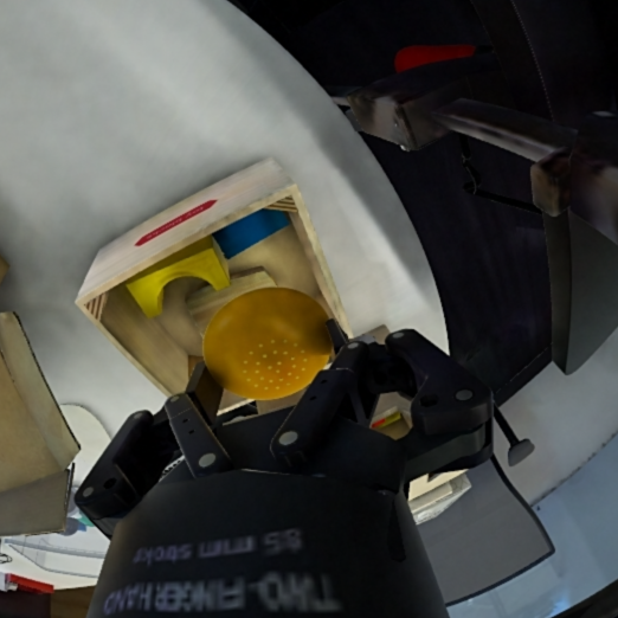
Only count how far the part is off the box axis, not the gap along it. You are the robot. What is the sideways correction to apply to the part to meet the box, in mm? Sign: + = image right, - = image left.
-18.4 mm
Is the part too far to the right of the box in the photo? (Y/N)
Y
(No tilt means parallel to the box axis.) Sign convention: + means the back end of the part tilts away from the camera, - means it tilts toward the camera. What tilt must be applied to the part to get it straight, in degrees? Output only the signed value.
+7
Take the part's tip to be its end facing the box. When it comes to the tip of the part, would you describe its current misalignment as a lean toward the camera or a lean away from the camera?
Away
